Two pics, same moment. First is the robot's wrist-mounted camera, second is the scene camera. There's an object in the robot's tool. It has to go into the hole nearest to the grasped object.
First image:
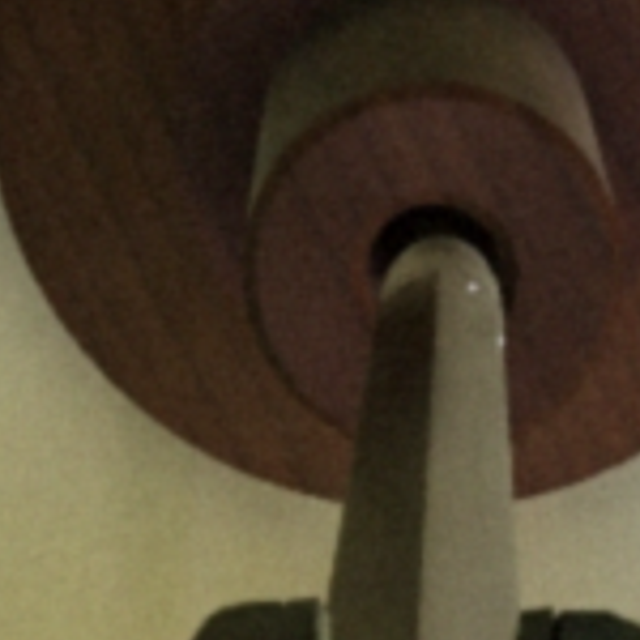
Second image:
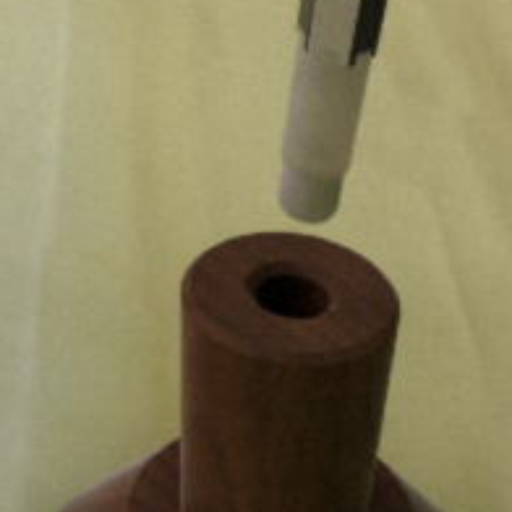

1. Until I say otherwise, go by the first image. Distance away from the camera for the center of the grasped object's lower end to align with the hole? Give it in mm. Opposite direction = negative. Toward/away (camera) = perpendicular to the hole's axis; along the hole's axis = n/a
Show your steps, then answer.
The first image: leading end at (440, 286), hole at (434, 274)
The second image: leading end at (306, 207), hole at (293, 289)
Let g be the gap along the axis, d the offset away from the first image's camera, and s the offset to the right in the first image
s ≈ 0.4 mm
In the first image it looks 0.8 mm out along the axis: 0.27 g + 0.96 d = 0.8
In the second image it looks 8.9 mm out along the axis: 0.82 g + 0.53 d - 0.22 s = 8.9
Solving: g = 12.7 mm, d = -2.7 mm
Answer: 2.7
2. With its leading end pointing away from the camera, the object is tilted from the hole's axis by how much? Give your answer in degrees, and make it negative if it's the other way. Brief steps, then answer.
Leading end at (440, 286)
50 mm back along its center line: (433, 439)
If it were straight, that would be at (461, 577)
The difference has a component of 136.0 px towards the camera
At about 20.17 px/mm, that's 136.0 / 20.17 = 6.7 mm
Its back end leans asin(6.7 / 50) = 8° that way, so its leading end points away from the camera
Answer: 8
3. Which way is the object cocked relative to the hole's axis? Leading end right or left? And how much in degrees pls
1° right
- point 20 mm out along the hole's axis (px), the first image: (439, 364)
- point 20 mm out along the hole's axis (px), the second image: (306, 132)
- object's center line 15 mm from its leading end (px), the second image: (328, 87)
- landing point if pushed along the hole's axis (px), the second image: (298, 303)
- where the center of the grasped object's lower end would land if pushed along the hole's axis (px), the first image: (437, 233)
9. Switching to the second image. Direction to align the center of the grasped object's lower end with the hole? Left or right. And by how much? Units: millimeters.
0.7 mm left
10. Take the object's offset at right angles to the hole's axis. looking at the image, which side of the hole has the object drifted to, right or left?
right
